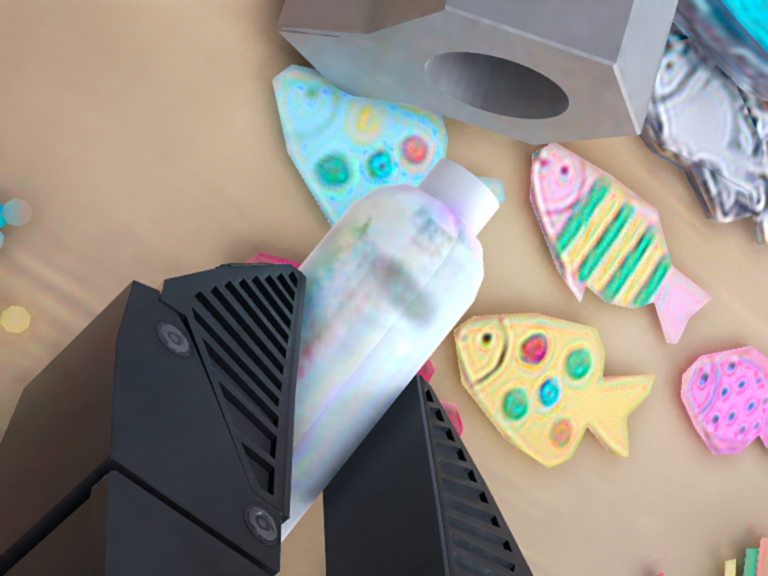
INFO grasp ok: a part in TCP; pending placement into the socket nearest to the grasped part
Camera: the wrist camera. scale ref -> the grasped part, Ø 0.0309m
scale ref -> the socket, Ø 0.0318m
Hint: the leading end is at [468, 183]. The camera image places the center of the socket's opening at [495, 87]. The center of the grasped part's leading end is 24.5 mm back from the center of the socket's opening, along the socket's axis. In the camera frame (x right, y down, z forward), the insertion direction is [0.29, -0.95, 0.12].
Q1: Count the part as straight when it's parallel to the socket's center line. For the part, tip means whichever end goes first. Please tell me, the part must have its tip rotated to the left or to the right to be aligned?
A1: To the left.

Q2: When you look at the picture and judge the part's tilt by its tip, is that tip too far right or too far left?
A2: The tip is too far right.

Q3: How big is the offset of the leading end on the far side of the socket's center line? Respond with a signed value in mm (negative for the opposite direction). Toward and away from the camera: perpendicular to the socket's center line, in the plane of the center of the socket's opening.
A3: -9.4
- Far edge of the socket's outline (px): [488, 112]
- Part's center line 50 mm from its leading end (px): [310, 378]
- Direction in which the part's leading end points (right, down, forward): [0.63, -0.77, 0.10]
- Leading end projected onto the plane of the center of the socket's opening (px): [502, 71]
